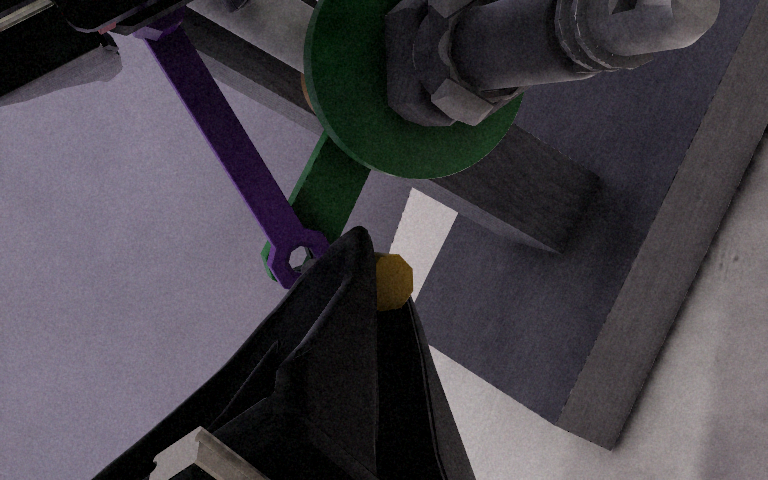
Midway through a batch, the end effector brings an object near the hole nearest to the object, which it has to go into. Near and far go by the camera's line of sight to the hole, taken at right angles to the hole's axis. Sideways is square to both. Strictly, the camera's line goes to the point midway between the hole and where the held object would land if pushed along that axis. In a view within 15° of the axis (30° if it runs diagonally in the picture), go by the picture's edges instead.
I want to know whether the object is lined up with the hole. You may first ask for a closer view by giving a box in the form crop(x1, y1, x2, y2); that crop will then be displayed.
crop(250, 210, 350, 310)
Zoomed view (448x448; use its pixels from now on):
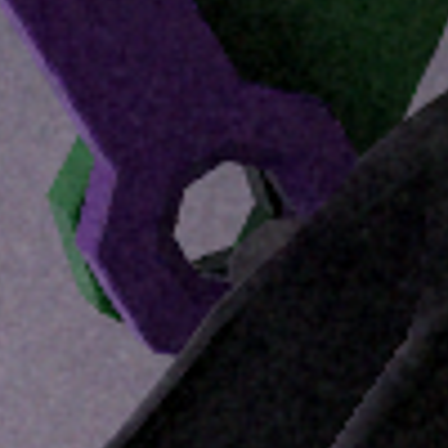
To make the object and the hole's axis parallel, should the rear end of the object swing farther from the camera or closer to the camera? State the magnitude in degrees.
Unclear from this view: somewhere between 32° closer and 1° farther. A closer look or another angle would help.
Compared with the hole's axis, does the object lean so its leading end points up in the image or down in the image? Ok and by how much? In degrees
Unclear from this view: somewhere between 1° up and 32° down. A closer look or another angle would help.
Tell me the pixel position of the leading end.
[244, 266]
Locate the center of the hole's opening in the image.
[240, 227]
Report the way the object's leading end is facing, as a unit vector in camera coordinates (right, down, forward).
[-0.56, -0.04, 0.83]
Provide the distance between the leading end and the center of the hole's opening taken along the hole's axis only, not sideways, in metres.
0.0040 m
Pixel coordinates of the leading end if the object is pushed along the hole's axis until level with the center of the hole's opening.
[228, 257]
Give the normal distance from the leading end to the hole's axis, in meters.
0.0020 m
